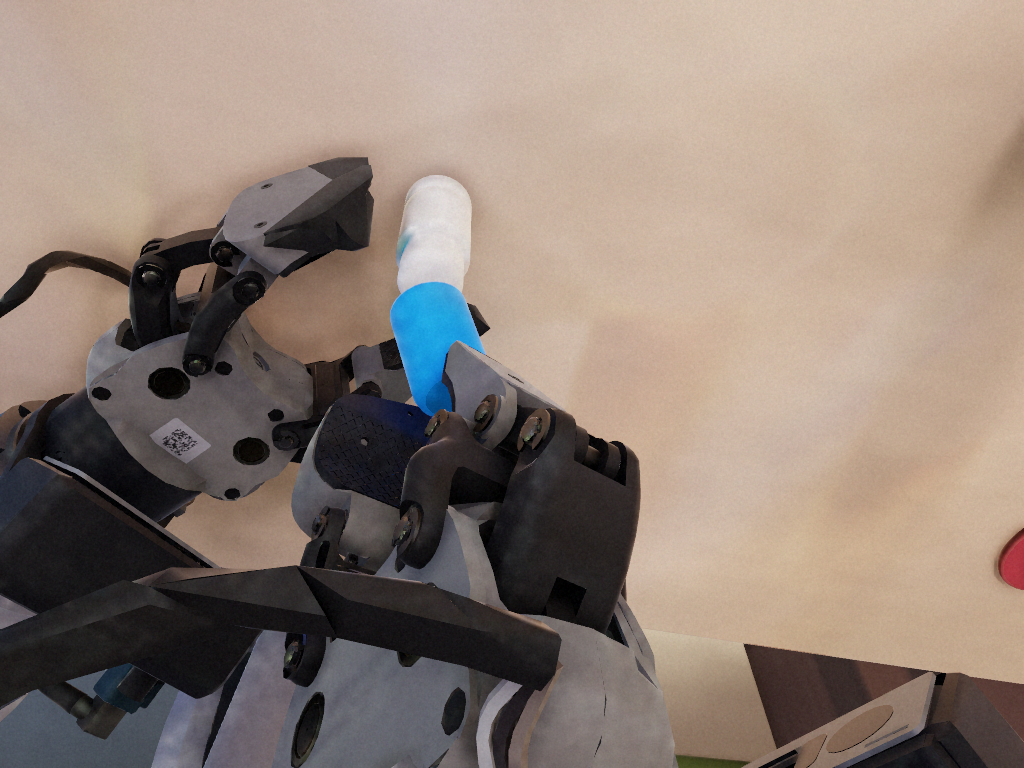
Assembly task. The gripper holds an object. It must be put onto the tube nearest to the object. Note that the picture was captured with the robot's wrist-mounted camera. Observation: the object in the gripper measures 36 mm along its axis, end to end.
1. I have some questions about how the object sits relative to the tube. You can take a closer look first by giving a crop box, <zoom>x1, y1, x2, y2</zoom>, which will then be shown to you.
<zoom>360, 210, 540, 390</zoom>
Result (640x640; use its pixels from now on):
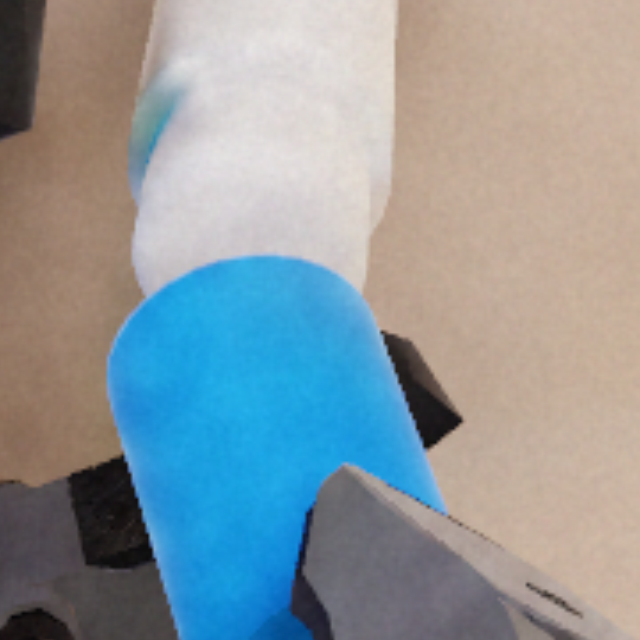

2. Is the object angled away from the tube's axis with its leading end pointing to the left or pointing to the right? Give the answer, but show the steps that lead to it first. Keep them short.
Leading end at [242, 360]
20 mm back along its center line: [296, 518]
If it were straight, that would be at [229, 493]
The difference has a component of 70.0 px to the right
At about 12.03 px/mm, that's 70.0 / 12.03 = 5.8 mm
Its back end leans asin(5.8 / 20) = 17° that way, so its leading end points to the left
=> left

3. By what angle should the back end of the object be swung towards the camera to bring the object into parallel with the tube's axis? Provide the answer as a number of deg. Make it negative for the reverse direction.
8

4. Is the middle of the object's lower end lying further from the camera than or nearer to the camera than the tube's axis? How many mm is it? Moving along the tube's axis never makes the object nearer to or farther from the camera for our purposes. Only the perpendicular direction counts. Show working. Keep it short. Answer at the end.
Leading end at [242, 360], tube at [249, 264]
Gap along the axis ≈ 13.5 mm
Pushed straight on, it lands at [251, 280]
Its miss has a component of 15.5 px further from the camera
Scale that way ≈ 9.19 px/mm
Offset = 15.5 / 9.19 = 1.7 mm
=> further, 1.7 mm
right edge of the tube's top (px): [367, 278]
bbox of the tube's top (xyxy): [131, 160, 367, 361]
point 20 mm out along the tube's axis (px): [236, 385]
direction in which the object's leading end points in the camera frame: [-0.30, -0.73, 0.61]
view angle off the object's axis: 44 degrees
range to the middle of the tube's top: 23.2 cm
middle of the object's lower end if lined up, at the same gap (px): [241, 344]
